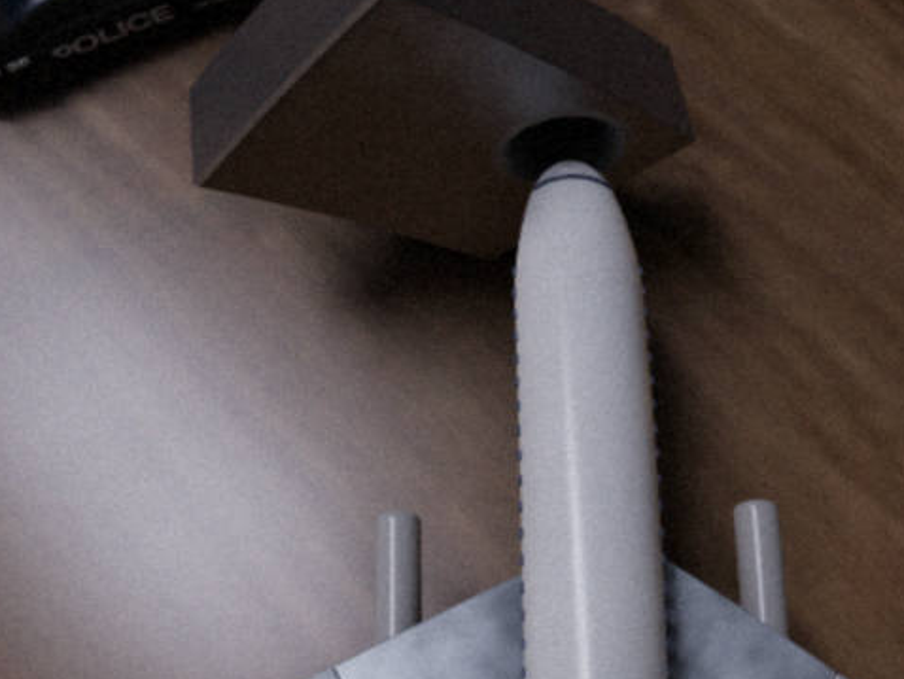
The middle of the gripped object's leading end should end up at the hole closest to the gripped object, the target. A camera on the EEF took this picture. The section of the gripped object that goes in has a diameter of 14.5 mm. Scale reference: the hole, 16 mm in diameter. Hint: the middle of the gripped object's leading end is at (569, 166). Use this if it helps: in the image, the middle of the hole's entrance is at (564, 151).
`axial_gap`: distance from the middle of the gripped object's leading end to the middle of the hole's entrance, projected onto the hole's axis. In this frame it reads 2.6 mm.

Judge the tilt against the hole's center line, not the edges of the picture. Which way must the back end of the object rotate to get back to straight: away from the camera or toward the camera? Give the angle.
Away from the camera, 6°

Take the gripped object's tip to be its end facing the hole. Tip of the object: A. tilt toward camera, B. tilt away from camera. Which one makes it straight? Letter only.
A

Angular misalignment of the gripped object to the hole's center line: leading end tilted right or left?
Right

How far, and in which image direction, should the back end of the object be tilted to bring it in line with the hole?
5° to the right

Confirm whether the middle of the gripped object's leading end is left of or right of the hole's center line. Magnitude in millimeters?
0.2 mm right

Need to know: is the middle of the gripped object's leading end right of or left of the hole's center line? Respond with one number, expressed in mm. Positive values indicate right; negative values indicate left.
0.2
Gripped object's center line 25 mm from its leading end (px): (582, 320)
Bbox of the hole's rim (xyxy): [503, 116, 624, 183]
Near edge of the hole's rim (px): (556, 117)
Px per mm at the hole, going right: 7.6
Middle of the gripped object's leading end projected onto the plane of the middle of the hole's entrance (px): (565, 151)
